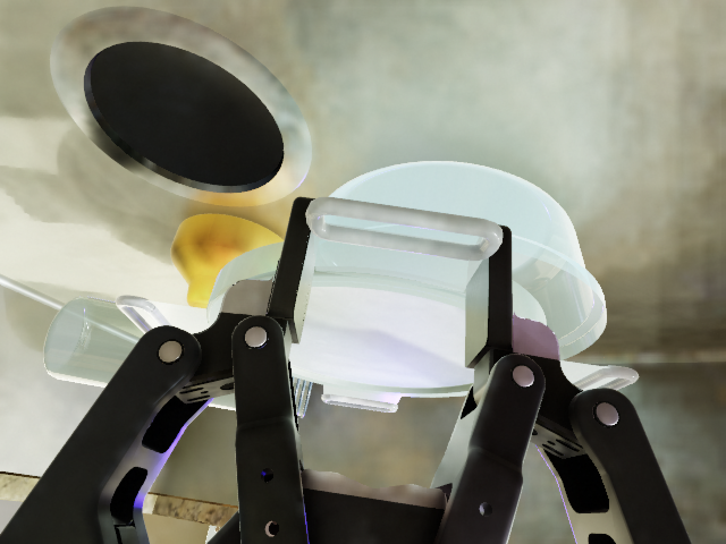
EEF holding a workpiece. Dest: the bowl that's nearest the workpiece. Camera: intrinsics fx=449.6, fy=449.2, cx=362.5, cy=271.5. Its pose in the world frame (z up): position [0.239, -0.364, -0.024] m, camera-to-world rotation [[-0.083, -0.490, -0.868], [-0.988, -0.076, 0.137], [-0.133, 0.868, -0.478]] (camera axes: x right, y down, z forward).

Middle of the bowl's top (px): (432, 312)
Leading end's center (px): (375, 325)
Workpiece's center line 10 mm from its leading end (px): (372, 345)
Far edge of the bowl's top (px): (421, 360)
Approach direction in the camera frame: [0.13, -0.87, 0.48]
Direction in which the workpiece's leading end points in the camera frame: [0.13, -0.87, 0.48]
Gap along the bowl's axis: 8.0 mm
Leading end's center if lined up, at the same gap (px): (431, 327)
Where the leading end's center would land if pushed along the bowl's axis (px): (377, 310)
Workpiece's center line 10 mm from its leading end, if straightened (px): (372, 345)

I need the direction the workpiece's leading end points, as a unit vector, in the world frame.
[0.00, 0.00, -1.00]

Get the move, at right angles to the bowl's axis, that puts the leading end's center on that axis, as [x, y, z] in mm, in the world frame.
[4.0, -26.3, 0.0]

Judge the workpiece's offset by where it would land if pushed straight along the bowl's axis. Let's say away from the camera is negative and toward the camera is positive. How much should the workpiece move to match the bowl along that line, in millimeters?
+5.1 mm

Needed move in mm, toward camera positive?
5.1 mm

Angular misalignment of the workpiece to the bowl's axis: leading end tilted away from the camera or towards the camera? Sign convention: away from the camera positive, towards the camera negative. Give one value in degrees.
0

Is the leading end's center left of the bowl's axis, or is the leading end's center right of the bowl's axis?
Left
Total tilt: 0°
